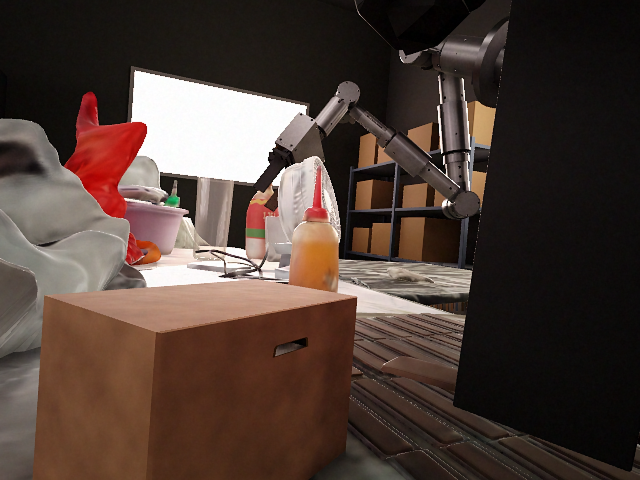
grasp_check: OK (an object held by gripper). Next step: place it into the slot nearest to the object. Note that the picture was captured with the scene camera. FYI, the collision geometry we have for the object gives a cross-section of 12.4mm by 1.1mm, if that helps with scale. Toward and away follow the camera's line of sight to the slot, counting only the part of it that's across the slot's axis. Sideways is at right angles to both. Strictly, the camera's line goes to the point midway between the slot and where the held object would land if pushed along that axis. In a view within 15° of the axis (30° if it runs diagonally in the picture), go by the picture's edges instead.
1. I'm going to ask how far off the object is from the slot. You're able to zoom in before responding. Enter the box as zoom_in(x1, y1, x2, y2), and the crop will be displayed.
zoom_in(220, 150, 550, 480)
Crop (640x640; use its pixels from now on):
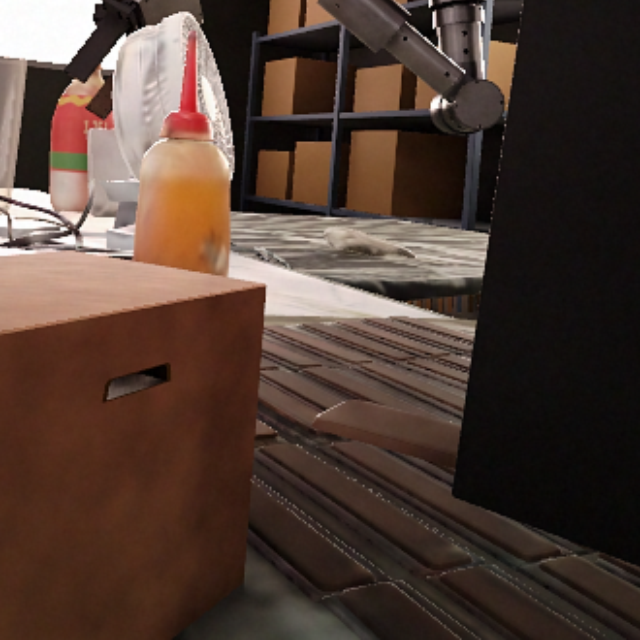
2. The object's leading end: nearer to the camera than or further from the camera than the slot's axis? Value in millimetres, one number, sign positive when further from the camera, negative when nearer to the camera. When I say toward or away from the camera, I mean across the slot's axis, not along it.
-3.5
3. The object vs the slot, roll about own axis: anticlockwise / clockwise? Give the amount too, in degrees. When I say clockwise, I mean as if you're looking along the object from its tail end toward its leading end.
0°
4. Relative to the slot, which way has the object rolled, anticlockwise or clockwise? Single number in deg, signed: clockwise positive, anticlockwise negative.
0
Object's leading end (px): [328, 409]
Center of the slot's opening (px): [139, 381]
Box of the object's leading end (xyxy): [305, 396, 348, 425]
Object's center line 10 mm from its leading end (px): [410, 431]
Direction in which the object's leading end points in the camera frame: [-0.82, -0.08, 0.56]
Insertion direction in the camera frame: [-0.82, -0.07, 0.56]
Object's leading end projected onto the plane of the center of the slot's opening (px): [130, 358]
